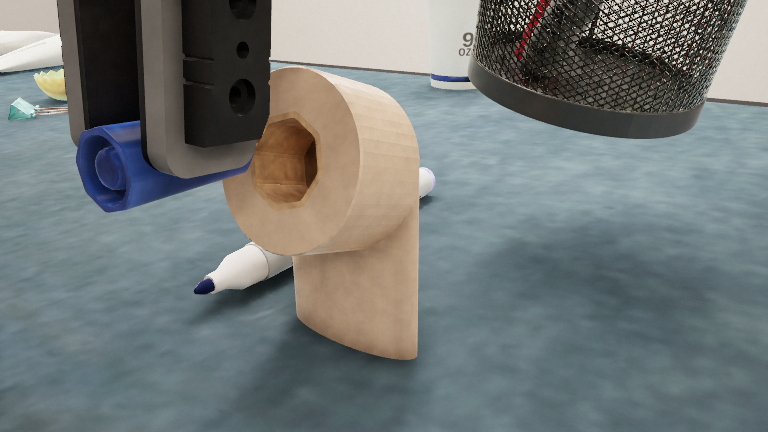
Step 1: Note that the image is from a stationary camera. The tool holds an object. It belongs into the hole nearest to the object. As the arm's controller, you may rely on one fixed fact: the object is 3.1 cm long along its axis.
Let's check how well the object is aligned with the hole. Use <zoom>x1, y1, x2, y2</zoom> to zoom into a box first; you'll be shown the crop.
<zoom>0, 10, 360, 370</zoom>
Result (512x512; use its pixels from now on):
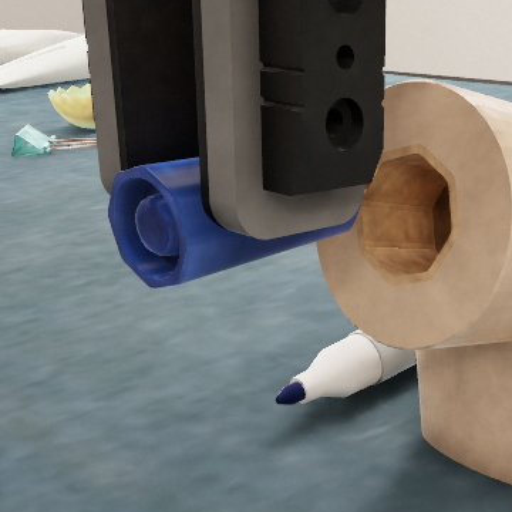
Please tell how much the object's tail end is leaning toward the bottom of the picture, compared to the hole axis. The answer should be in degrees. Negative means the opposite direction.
15
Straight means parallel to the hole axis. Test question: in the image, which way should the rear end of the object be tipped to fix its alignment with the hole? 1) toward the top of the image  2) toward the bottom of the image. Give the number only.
1
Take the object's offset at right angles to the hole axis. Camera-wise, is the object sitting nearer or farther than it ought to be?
farther
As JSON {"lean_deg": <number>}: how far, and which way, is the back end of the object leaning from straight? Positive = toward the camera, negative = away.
{"lean_deg": 2}
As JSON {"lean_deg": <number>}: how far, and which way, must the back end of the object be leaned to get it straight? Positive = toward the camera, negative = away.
{"lean_deg": -2}
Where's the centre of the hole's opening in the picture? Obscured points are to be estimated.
(404, 215)
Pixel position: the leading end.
(325, 188)
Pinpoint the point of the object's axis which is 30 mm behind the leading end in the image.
(153, 227)
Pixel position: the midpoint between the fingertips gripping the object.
(233, 159)
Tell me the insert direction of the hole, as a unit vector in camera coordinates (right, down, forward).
[0.56, -0.01, 0.83]
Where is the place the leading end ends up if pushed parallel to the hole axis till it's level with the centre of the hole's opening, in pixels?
(393, 196)
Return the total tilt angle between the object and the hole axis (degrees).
15°
